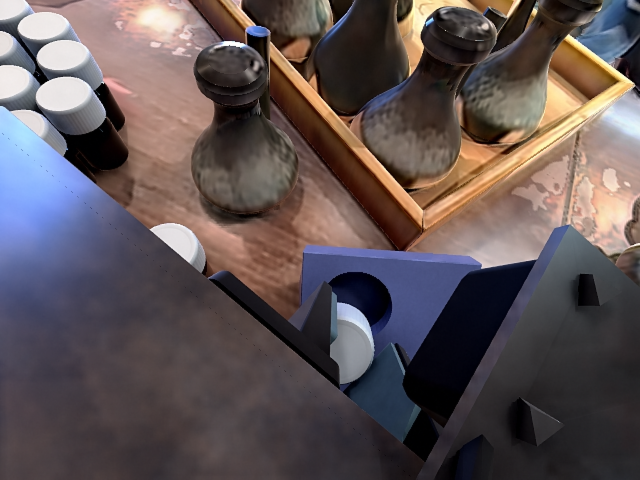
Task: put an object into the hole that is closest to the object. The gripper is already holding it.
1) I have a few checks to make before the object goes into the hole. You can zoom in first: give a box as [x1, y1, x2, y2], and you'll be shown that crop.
[270, 220, 460, 410]
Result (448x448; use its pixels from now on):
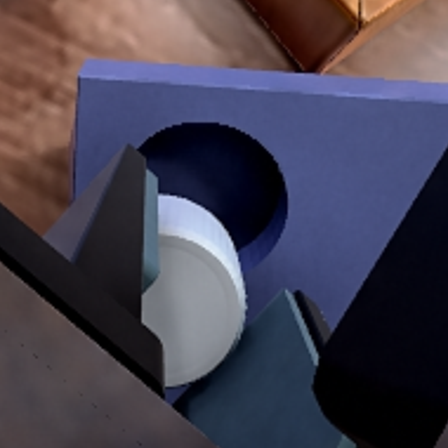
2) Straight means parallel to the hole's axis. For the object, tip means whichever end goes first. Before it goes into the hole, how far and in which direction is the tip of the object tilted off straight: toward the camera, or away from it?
5° away from the camera
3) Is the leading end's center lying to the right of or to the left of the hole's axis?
left
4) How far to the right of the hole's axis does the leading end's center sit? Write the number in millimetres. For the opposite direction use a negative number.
-7.4
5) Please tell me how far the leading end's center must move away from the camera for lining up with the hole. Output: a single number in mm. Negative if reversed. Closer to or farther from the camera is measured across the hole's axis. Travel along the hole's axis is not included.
-9.7
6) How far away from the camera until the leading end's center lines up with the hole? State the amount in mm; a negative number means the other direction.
-9.7
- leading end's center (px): (159, 270)
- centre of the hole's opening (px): (201, 204)
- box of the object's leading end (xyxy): [82, 194, 238, 344]
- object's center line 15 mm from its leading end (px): (159, 308)
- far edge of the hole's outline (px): (201, 283)
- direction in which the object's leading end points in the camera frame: [0.05, -0.10, 0.99]
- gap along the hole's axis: 6.2 mm
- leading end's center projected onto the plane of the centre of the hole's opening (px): (160, 253)
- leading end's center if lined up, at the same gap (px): (202, 218)
